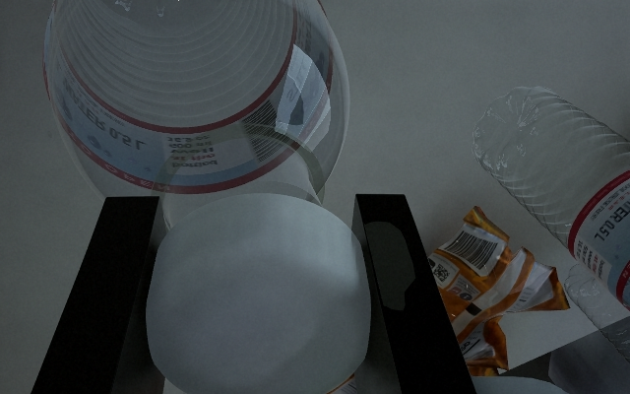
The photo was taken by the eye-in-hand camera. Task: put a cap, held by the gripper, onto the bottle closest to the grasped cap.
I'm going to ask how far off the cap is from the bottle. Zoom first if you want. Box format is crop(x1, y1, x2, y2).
crop(110, 34, 470, 394)
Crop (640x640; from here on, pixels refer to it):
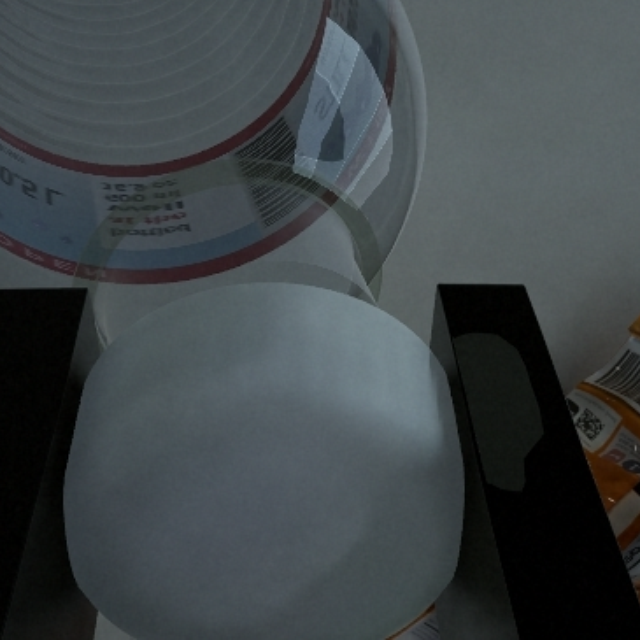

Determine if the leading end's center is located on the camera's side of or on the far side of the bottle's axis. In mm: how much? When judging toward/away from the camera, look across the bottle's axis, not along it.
0.3 mm to the far side

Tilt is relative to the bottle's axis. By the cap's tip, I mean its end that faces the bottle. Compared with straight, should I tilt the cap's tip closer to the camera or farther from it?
Closer to the camera.

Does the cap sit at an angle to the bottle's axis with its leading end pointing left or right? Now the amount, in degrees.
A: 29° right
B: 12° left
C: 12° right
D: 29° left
C
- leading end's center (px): [270, 433]
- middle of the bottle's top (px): [257, 375]
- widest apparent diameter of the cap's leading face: 377 px
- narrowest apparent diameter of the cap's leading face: 279 px
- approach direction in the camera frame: [-0.29, -0.59, 0.75]
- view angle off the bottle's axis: 43°
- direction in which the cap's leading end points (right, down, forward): [-0.07, -0.57, 0.82]
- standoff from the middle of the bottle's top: 6.2 mm
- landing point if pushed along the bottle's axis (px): [253, 379]
